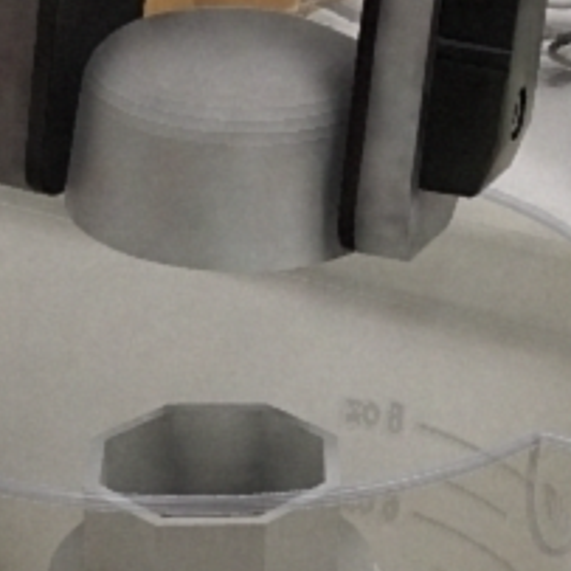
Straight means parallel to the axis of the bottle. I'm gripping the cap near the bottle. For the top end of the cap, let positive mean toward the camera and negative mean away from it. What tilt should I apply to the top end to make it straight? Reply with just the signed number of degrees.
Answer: -3

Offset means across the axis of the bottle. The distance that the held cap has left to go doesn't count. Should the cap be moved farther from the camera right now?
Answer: No

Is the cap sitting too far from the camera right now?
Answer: Yes

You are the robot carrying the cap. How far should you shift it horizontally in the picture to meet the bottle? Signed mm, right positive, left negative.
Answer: -1 mm
